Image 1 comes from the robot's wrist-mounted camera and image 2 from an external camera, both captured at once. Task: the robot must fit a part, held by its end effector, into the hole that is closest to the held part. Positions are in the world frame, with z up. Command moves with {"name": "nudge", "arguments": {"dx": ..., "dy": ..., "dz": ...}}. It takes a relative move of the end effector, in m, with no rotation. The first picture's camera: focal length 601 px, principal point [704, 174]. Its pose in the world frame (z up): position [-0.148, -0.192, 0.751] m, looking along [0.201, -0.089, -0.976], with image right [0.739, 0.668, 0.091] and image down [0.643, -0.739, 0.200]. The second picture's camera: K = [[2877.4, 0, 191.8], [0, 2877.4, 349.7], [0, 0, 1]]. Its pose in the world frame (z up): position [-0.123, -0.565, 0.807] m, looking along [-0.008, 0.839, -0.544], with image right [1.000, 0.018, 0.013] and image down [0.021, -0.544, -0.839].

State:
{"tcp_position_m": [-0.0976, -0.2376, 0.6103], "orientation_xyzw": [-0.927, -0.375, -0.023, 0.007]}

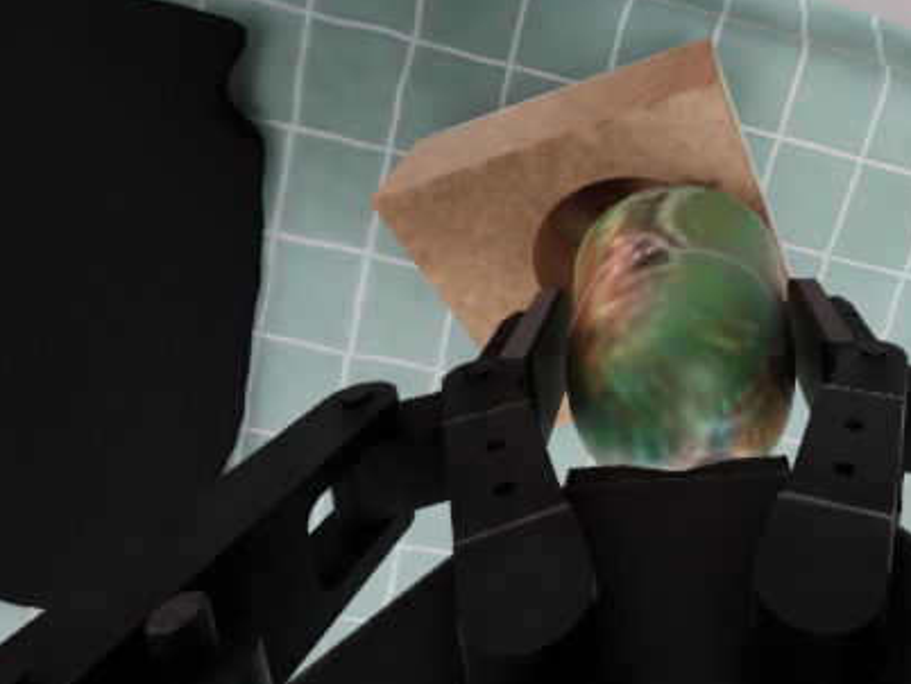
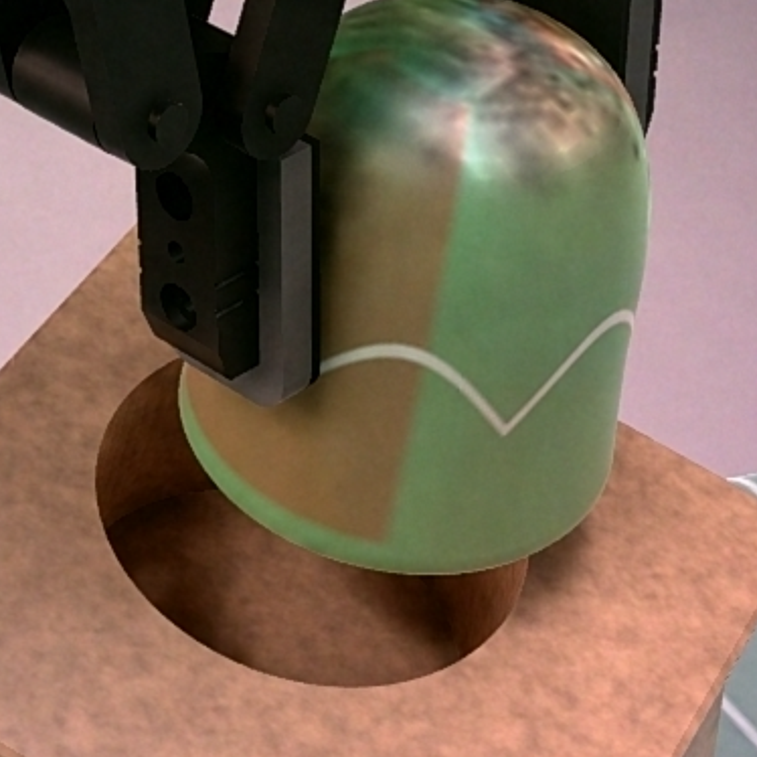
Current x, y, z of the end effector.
[-0.0976, -0.2376, 0.6103]
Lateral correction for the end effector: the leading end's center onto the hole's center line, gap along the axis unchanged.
{"name": "nudge", "arguments": {"dx": -0.0094, "dy": -0.0099, "dz": -0.0007}}
